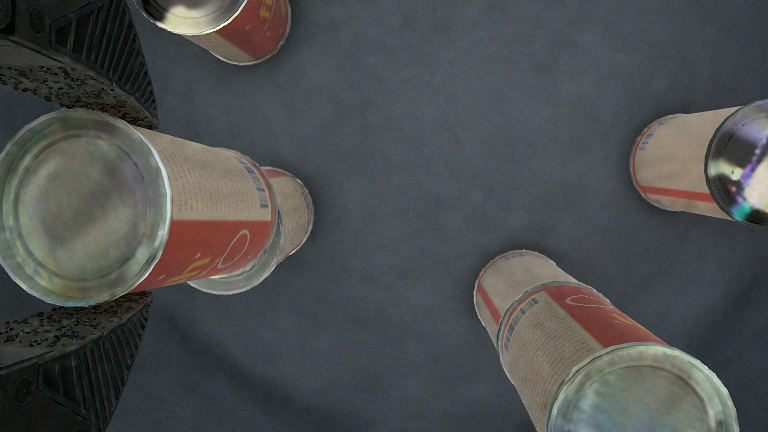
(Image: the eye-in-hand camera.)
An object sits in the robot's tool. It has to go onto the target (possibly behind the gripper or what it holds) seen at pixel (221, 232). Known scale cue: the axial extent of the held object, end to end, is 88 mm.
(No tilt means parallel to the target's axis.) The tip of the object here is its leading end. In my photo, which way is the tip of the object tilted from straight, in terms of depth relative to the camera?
Toward the camera
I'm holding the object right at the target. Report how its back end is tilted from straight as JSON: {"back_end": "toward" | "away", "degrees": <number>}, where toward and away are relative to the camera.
{"back_end": "away", "degrees": 5}
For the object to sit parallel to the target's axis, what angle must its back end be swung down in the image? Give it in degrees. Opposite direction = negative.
+8
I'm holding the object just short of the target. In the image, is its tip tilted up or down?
Down
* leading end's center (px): [216, 212]
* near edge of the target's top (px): [281, 211]
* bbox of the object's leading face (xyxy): [155, 148, 278, 277]
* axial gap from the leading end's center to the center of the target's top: 6.6 mm
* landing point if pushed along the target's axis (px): [220, 211]
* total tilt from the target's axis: 9°
